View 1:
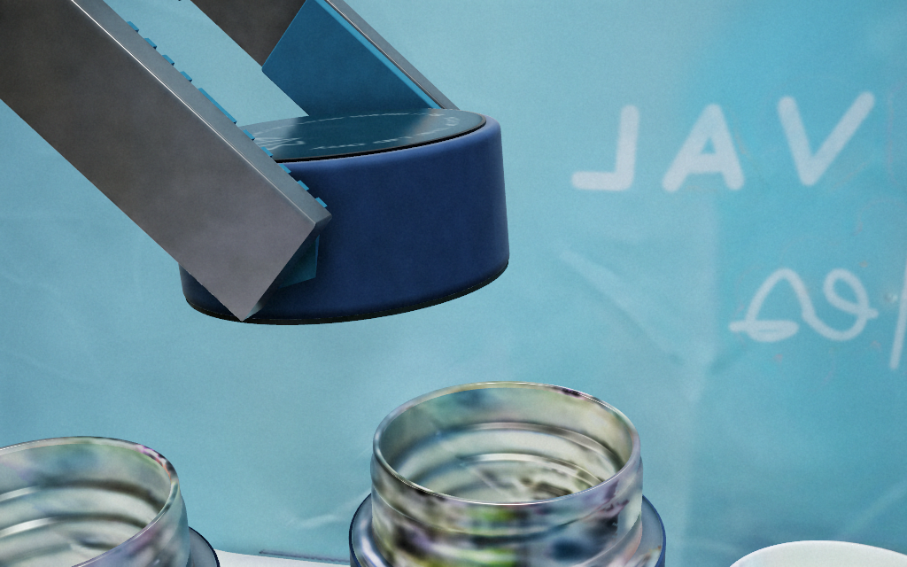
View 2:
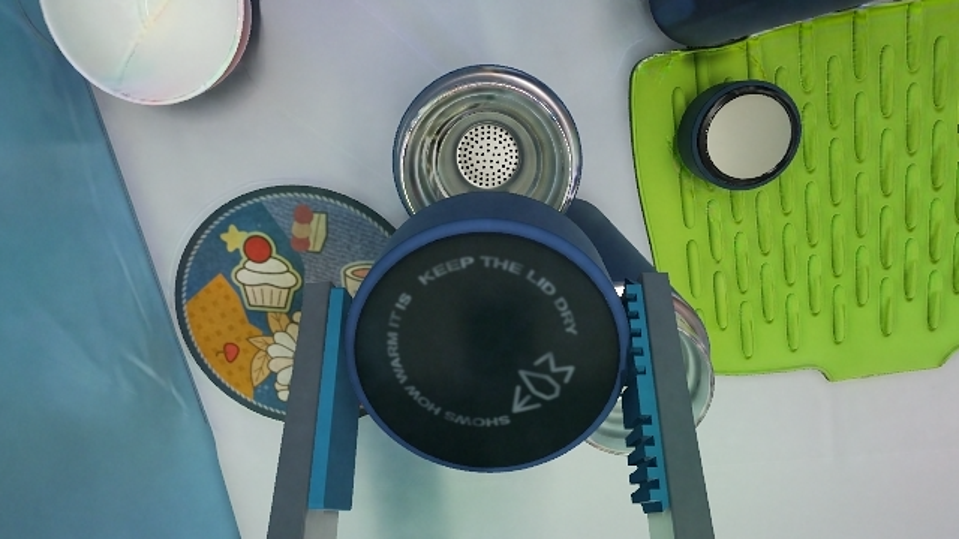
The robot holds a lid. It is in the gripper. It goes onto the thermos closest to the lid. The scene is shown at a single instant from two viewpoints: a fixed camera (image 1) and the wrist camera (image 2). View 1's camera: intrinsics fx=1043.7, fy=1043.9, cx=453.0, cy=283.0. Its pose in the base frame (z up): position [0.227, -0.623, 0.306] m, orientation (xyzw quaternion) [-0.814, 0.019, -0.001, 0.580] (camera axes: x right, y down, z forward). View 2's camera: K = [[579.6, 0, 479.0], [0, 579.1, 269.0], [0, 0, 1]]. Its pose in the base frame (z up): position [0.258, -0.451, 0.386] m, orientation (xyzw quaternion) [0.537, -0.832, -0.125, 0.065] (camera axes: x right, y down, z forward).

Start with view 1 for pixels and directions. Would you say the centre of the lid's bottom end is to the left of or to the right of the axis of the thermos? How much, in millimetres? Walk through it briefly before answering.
Leading end at [348, 271], thermos at [505, 434]
Gap along the axis ≈ 30.5 mm
Pushed straight on, it lands at [356, 412]
Its miss has a component of 148.5 px left
Scale that way ≈ 4.99 px/mm
Offset = 148.5 / 4.99 = 29.8 mm
Final answer: Left, 29.8 mm

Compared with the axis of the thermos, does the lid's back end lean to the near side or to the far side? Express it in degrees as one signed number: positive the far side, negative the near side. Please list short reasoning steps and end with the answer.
Leading end at [348, 271]
20 mm back along its center line: [336, 171]
If it were straight, that would be at [343, 171]
The difference has a component of 1.1 px to the far side
At about 1.23 px/mm, that's 1.1 / 1.23 = 0.9 mm
Its back end leans asin(0.9 / 20) = 3° that way, so its leading end points to the near side
Final answer: 3

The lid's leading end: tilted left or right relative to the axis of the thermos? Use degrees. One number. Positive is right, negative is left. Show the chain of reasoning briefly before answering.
Leading end at [348, 271]
20 mm back along its center line: [336, 171]
If it were straight, that would be at [343, 171]
The difference has a component of 6.6 px left
At about 5.27 px/mm, that's 6.6 / 5.27 = 1.3 mm
Its back end leans asin(1.3 / 20) = 4° that way, so its leading end points right
Final answer: 4

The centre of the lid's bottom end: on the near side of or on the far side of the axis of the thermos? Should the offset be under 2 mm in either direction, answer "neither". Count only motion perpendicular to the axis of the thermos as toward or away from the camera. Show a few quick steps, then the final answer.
Leading end at [348, 271], thermos at [505, 434]
Gap along the axis ≈ 30.5 mm
Pushed straight on, it lands at [356, 412]
Its miss has a component of 27.2 px to the far side
Scale that way ≈ 2.26 px/mm
Offset = 27.2 / 2.26 = 12.0 mm
Final answer: Far side

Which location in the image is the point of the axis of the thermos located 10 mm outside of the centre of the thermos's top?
[505, 388]

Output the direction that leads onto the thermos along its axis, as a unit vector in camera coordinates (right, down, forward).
[0.02, 0.95, 0.33]

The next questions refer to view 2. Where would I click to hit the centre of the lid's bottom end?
[489, 307]

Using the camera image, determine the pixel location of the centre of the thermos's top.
[485, 172]

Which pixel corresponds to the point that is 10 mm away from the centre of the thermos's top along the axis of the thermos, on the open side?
[485, 176]

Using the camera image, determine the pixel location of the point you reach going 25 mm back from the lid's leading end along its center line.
[486, 353]

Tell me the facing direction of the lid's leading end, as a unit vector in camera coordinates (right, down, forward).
[0.04, -0.35, 0.94]

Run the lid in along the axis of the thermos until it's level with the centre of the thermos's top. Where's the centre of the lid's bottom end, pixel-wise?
[490, 274]

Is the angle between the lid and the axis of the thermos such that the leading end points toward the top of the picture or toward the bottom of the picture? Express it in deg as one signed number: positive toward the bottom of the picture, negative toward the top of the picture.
-4

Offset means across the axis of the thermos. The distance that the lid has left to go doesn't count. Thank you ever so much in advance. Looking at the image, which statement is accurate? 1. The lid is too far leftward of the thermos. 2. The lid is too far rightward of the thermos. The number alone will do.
2

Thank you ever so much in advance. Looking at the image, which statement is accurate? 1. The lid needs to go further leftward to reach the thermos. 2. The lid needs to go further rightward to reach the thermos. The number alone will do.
1
